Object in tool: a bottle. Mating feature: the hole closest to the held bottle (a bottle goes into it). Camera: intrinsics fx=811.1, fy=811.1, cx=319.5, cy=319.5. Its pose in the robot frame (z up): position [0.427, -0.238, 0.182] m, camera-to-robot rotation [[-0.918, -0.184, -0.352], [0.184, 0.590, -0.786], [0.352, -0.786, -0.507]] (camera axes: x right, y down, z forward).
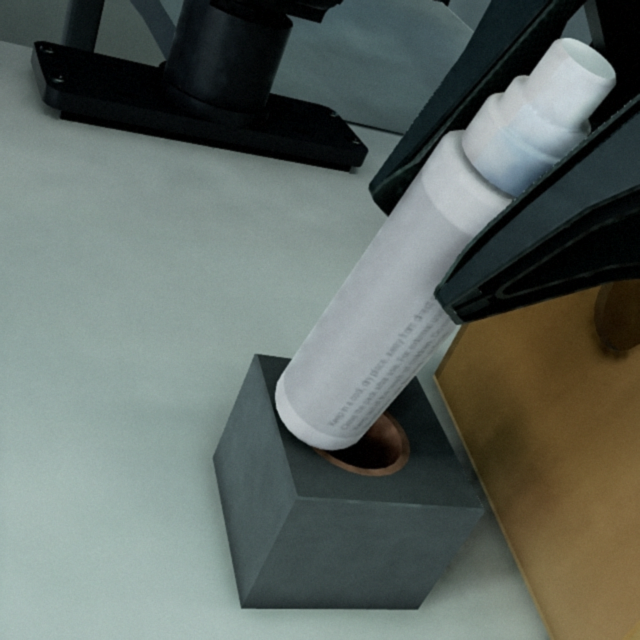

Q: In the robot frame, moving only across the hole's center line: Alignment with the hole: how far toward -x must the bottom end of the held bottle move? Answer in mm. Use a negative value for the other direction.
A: 13
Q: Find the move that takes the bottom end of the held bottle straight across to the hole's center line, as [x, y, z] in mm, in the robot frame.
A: [-12.7, -0.1, 0.0]
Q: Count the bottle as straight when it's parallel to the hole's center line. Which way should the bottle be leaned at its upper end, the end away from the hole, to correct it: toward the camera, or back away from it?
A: Back away from it
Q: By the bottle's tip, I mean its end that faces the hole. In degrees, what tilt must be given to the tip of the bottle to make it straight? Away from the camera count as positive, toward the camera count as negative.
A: -11°
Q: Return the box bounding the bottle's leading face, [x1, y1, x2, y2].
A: [273, 370, 361, 452]
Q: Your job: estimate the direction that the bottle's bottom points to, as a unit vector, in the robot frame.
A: [0.04, -0.24, -0.97]
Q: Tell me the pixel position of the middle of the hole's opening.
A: (353, 429)
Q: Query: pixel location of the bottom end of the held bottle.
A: (318, 410)
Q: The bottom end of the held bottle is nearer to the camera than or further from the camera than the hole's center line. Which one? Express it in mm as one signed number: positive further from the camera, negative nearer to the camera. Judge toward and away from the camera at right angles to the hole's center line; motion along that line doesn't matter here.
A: -6
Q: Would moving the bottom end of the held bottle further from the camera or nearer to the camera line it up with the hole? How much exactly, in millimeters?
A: 6 mm further
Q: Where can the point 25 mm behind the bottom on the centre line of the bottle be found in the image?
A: (359, 356)
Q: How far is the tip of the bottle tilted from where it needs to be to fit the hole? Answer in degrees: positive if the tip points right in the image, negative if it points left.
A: -8°
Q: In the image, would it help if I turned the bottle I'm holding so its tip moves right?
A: Yes
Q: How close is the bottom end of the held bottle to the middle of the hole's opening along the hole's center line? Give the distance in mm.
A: 5 mm
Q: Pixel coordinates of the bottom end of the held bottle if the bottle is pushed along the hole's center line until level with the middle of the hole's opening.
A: (311, 423)
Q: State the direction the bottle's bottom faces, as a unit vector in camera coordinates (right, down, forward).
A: [-0.42, 0.62, 0.67]
